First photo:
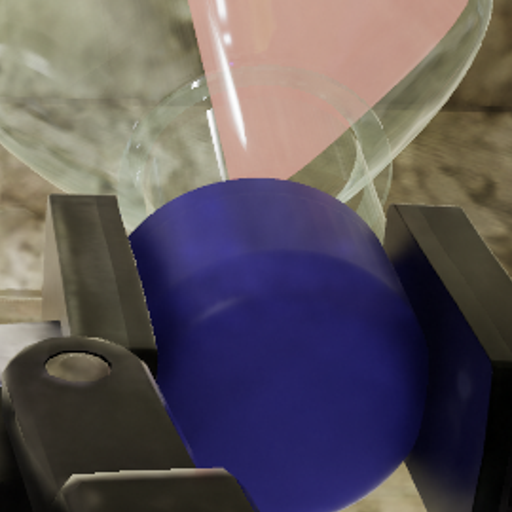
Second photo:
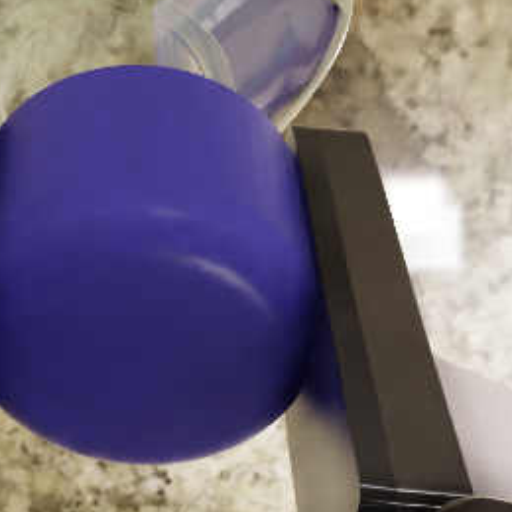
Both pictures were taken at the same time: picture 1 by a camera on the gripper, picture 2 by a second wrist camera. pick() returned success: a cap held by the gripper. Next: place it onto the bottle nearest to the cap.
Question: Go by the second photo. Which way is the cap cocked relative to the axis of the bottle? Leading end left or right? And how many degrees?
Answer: 0.5° left

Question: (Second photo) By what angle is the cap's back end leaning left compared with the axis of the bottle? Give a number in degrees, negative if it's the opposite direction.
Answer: -0.5

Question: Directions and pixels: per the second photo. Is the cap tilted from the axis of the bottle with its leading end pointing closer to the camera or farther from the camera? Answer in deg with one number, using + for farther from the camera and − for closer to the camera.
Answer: -12.3

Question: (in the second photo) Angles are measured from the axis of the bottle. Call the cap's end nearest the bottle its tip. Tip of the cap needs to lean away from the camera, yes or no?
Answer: Yes

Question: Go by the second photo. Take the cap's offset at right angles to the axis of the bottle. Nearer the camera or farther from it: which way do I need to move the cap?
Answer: Farther from it.
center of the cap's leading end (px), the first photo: (245, 310)
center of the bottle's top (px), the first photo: (273, 260)
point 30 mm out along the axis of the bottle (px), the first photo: (324, 464)
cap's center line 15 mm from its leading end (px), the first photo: (270, 385)
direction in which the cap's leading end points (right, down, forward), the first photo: [0.02, -0.41, 0.91]
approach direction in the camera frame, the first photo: [0.01, -0.60, 0.80]
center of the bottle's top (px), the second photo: (99, 165)
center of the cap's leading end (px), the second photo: (138, 195)
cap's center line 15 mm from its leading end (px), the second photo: (138, 314)
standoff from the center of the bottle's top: 0.0073 m
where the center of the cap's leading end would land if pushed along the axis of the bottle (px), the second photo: (138, 160)
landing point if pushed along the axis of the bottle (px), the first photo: (235, 265)
